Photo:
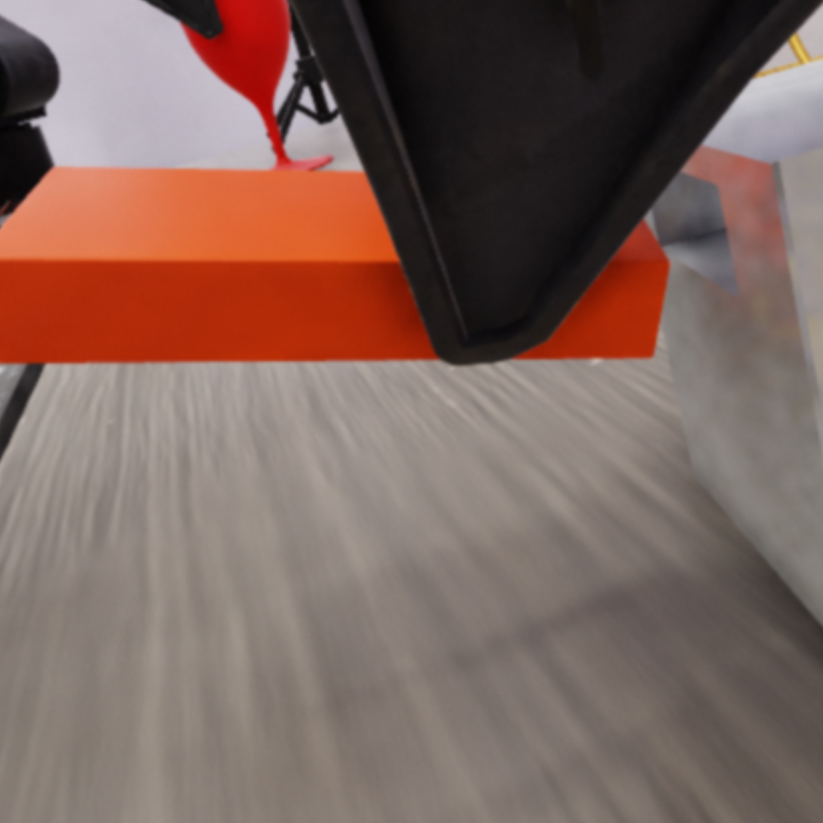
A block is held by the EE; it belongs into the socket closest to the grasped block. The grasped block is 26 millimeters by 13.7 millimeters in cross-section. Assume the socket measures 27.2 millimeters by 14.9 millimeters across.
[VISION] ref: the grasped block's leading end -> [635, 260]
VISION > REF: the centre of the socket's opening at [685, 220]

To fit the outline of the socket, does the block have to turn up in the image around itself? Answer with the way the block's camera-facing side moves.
yes

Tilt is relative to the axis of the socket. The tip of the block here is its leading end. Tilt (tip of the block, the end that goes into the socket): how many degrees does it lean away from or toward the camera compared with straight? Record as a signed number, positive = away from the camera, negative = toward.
2°

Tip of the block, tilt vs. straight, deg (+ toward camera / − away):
-2°

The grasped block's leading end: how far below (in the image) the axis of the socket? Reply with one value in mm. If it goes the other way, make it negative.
3.1

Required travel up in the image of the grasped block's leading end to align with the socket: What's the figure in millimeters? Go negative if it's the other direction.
3.1

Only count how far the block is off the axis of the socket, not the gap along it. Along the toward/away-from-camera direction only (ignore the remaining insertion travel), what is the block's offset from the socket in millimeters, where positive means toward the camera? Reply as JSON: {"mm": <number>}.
{"mm": 4.5}

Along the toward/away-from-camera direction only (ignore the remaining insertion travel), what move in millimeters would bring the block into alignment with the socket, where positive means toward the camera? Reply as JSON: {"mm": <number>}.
{"mm": -4.5}

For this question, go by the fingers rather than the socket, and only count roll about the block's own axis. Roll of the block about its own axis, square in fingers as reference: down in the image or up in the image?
up

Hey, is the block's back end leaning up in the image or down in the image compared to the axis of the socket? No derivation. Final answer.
up

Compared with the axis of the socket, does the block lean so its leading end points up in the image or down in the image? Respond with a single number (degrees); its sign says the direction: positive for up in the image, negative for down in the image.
-17
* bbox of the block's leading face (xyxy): [607, 173, 672, 360]
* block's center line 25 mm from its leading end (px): [446, 259]
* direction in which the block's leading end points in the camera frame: [0.99, 0.01, 0.11]
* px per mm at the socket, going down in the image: 7.2
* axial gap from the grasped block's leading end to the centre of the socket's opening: 9.6 mm
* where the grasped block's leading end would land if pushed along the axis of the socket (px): [703, 239]
